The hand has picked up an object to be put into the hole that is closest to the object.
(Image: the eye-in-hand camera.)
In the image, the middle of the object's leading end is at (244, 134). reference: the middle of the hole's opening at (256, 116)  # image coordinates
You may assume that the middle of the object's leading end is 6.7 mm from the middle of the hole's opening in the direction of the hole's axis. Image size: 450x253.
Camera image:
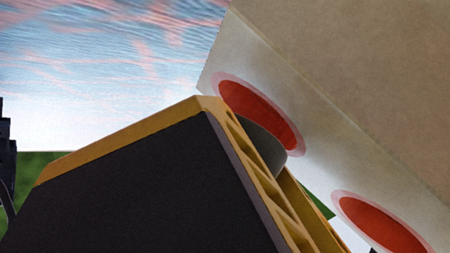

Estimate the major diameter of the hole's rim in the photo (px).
101 px
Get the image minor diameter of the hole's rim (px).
32 px
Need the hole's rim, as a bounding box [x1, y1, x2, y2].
[218, 80, 296, 150]
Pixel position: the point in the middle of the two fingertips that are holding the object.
(226, 140)
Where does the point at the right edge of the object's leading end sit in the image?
(287, 158)
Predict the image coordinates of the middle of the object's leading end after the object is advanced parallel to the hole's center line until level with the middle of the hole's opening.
(260, 115)
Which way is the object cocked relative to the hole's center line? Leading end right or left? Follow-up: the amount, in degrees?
Left, 12°
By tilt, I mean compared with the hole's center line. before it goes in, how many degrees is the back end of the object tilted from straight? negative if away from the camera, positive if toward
+3°
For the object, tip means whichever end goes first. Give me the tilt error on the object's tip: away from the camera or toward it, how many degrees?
Away from the camera, 3°
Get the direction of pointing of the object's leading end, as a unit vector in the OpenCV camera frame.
[0.47, -0.83, 0.31]
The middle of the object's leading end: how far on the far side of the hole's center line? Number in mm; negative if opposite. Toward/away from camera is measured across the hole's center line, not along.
-2.8
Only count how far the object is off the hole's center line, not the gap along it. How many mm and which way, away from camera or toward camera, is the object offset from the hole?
2.8 mm toward the camera.
